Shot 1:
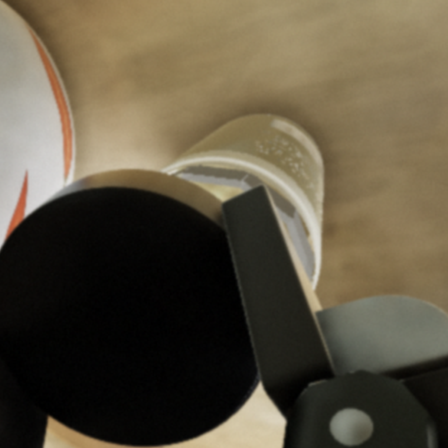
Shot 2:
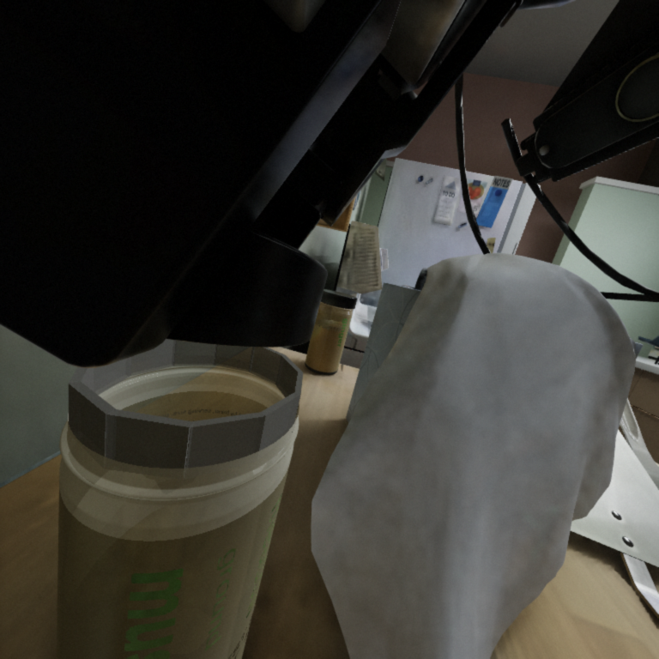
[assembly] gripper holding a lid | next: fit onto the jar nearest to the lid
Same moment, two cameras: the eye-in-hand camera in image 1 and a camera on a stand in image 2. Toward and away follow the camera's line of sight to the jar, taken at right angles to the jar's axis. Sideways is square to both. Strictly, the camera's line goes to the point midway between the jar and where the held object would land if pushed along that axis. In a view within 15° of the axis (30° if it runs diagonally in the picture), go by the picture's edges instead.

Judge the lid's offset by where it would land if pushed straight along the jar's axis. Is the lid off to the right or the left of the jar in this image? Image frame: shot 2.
The left
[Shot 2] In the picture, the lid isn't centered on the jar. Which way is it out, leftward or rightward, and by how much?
Leftward, 6.7 mm
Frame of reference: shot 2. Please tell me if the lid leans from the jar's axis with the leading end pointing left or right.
Left
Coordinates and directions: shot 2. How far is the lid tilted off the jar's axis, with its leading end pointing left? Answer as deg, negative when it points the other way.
+5.3
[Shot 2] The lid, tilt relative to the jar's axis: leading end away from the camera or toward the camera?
Toward
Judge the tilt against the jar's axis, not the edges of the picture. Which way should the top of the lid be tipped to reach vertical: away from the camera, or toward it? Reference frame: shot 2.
toward
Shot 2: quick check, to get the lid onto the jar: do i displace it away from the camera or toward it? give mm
away from the camera, 6.0 mm
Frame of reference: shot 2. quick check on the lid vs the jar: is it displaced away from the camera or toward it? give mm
toward the camera, 6.0 mm
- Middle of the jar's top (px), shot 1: x=195, y=279
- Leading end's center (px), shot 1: x=131, y=300
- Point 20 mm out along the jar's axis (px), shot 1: x=170, y=320
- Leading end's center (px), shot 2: x=178, y=303
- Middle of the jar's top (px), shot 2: x=208, y=364
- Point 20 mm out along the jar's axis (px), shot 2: x=220, y=277
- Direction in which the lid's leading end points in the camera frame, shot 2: [-0.27, 0.96, 0.11]
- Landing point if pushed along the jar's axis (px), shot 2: x=171, y=376
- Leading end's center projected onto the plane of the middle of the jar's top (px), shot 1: x=154, y=273
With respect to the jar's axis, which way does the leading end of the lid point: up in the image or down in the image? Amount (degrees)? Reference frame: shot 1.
0.0°
